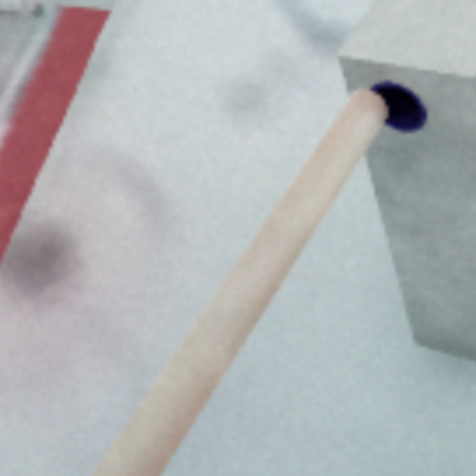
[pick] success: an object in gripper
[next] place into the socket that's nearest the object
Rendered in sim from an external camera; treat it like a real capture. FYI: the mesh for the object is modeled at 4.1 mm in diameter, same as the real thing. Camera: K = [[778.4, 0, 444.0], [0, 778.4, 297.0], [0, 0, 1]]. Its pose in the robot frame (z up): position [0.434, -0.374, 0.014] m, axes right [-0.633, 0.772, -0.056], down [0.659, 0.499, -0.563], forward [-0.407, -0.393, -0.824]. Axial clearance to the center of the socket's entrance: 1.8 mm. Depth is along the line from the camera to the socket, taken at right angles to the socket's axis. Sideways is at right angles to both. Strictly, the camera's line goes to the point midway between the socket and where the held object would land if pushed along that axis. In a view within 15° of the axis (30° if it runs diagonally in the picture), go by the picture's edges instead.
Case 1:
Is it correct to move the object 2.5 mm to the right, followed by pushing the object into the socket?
Yes. It's already straight, so go ahead.

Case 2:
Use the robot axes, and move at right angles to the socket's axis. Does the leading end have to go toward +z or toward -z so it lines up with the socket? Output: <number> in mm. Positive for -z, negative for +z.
1.6

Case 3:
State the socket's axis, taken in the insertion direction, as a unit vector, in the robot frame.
[-0.95, -0.31, 0.00]

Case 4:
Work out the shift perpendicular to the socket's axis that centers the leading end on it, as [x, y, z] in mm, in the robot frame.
[-0.6, 1.8, -1.6]

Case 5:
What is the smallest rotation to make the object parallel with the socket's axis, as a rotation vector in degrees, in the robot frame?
[0, 1, 1]

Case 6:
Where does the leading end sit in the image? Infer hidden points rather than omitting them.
x=371, y=103

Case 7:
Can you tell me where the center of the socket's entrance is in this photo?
x=397, y=107

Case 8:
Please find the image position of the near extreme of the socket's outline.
x=407, y=92

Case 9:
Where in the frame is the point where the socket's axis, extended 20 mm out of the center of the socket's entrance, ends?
x=310, y=252

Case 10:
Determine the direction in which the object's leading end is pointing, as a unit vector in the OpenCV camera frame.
[0.37, -0.77, 0.51]

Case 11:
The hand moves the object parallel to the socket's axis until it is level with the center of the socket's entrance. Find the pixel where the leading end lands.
x=378, y=91

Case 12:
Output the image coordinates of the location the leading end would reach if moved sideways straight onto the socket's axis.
x=390, y=119
